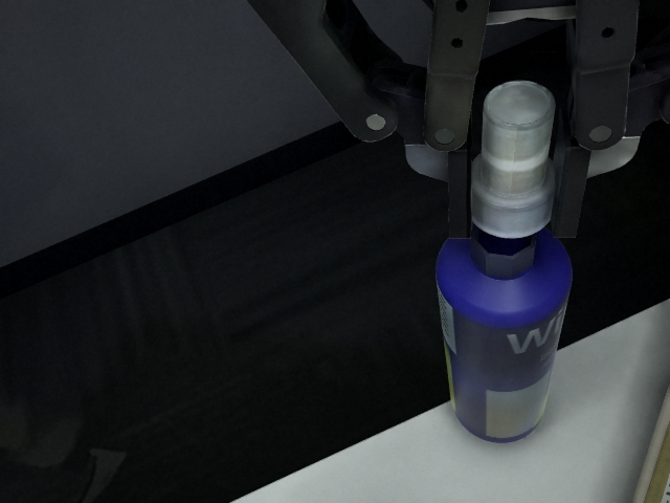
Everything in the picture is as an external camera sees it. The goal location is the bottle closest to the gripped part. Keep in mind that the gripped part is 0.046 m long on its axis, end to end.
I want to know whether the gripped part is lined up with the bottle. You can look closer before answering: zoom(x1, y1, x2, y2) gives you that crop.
zoom(370, 70, 660, 360)
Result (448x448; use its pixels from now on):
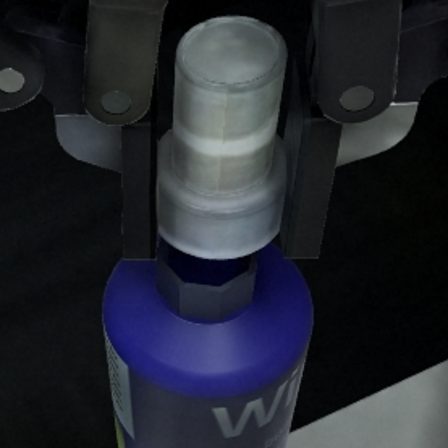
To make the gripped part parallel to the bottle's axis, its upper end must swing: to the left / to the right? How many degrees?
1° left
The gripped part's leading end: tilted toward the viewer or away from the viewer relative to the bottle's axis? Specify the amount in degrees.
2° away
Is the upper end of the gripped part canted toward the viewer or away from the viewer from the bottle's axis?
toward
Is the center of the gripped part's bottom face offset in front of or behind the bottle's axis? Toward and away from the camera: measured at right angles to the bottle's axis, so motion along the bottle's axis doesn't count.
behind
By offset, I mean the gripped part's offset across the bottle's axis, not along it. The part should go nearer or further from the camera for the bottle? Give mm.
Nearer, 2.7 mm.
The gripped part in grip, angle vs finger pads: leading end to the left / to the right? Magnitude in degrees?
0°
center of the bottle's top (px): (207, 250)
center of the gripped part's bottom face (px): (216, 206)
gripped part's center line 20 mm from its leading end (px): (222, 144)
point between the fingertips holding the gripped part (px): (216, 224)
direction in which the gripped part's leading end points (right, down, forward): [0.18, 0.55, 0.81]
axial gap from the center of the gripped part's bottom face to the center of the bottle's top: 12.7 mm
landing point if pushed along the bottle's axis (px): (213, 241)
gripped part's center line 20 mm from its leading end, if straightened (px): (220, 142)
